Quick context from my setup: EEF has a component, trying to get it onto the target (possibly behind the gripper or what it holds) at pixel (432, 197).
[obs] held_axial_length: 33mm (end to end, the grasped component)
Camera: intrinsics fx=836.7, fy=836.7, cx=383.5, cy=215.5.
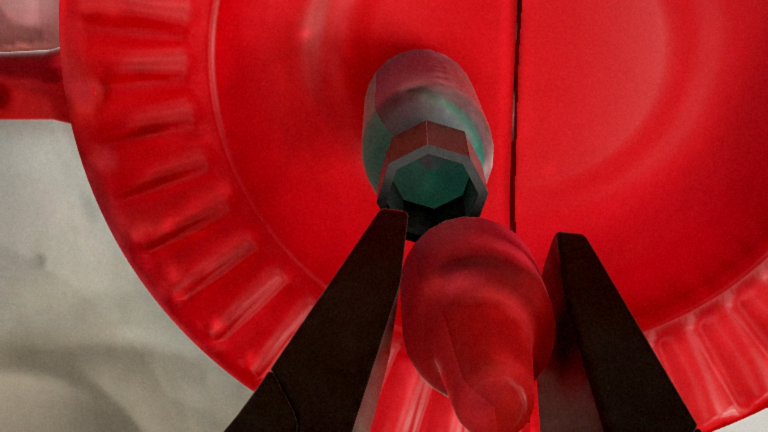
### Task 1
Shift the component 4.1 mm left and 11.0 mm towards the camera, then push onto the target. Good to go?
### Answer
Not yet. Swing the component's tail end 4° away from the camera, pivoting on its leading end. Then make that move, and slide it straight on.
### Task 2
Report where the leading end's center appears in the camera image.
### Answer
[469, 284]
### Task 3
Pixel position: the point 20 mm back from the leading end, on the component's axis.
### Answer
[477, 347]
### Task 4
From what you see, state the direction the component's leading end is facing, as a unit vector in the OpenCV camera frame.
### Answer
[0.05, -0.32, 0.95]
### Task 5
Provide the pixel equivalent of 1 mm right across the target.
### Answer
6.6
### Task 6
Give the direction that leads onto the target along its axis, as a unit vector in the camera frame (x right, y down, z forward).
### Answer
[0.03, -0.38, 0.92]
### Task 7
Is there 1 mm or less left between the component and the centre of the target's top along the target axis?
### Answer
no
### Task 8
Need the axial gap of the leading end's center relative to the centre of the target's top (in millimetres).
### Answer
8.6
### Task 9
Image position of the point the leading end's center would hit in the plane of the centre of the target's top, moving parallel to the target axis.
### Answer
[465, 259]
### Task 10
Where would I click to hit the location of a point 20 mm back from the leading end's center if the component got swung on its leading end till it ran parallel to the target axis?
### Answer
[479, 356]
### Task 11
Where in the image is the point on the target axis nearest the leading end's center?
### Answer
[434, 218]
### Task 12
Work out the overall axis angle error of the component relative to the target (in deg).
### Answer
4
